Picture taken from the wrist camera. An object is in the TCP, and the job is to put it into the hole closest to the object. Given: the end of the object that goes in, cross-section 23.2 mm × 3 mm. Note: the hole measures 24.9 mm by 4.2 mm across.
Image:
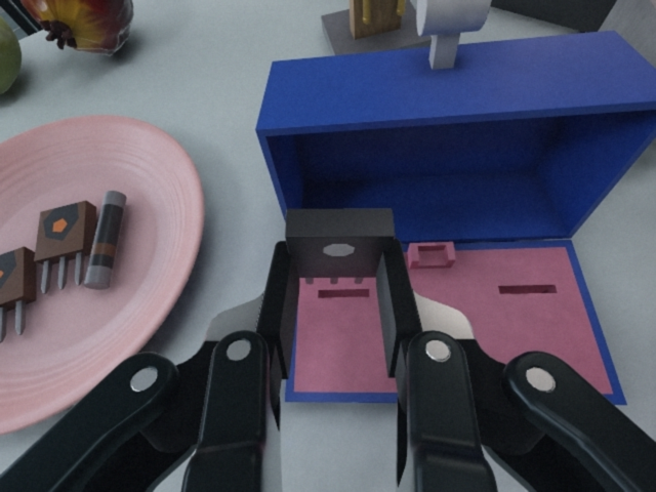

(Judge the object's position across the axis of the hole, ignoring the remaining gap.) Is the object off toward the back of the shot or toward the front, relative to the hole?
Toward the front
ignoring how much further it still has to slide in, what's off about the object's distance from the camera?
it's too close
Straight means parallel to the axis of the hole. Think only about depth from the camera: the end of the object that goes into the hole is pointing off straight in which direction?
Away from the camera
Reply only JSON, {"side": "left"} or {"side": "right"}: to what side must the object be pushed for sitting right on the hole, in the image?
{"side": "right"}
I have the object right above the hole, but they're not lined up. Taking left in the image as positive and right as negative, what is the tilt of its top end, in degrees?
-6°
